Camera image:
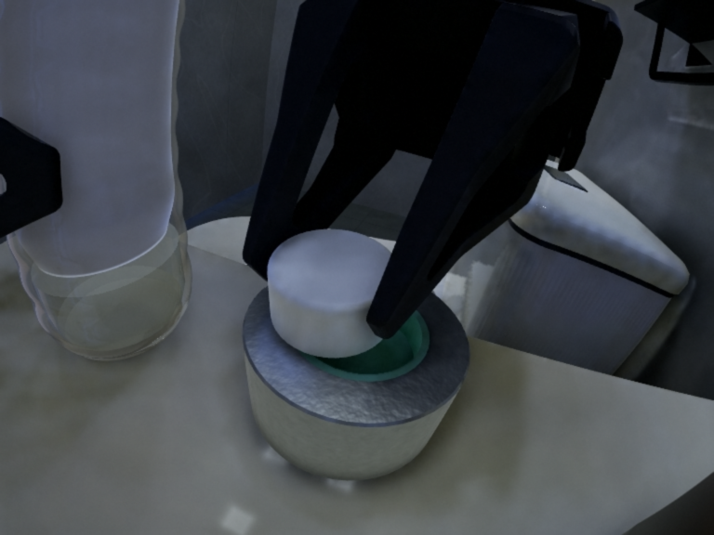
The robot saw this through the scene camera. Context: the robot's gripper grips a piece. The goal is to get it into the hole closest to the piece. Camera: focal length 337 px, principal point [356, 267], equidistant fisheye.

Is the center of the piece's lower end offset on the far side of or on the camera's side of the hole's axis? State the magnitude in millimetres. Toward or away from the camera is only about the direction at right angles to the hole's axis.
0.1 mm to the far side
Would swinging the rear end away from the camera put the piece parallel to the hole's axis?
Yes
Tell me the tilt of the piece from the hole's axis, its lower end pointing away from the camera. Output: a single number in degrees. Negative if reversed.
+6
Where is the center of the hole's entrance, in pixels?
[360, 324]
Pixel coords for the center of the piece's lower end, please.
[331, 309]
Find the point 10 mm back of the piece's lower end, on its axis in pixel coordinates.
[333, 279]
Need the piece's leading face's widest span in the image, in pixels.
121
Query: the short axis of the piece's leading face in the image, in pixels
86
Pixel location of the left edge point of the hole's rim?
[297, 314]
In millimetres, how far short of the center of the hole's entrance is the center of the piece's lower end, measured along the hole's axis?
3.4 mm
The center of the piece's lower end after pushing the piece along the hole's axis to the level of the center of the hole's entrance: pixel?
[330, 319]
